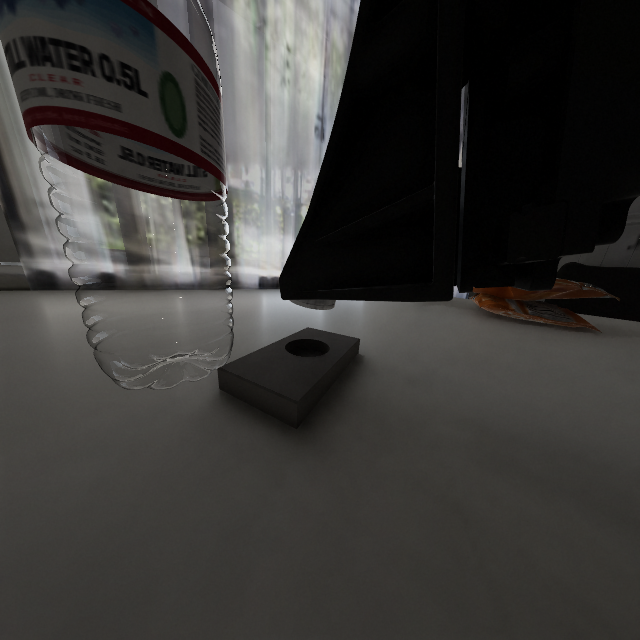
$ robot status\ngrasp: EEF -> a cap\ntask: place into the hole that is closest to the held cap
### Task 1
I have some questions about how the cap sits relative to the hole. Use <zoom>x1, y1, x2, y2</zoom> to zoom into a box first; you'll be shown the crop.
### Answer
<zoom>250, 290, 350, 390</zoom>
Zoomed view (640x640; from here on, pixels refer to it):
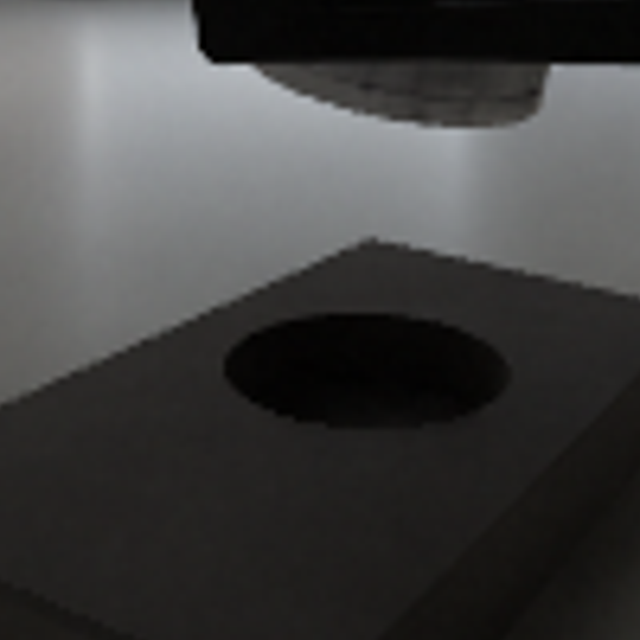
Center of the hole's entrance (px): [368, 364]
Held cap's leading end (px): [393, 71]
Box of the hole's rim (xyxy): [224, 313, 509, 428]
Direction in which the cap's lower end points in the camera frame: [-0.20, 0.91, 0.37]
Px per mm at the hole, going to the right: 9.6
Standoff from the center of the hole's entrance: 31.7 mm
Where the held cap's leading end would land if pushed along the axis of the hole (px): [379, 382]

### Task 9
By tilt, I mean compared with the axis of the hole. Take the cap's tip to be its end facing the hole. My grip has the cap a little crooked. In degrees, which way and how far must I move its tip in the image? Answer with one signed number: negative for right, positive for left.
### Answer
-8°

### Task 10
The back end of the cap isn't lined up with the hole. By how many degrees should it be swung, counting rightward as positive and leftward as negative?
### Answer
-8°

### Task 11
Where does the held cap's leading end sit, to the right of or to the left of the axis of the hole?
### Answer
Right

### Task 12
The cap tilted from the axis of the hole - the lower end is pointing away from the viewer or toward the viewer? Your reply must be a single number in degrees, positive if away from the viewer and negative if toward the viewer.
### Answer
7

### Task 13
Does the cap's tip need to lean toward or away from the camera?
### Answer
It needs to lean toward the camera.
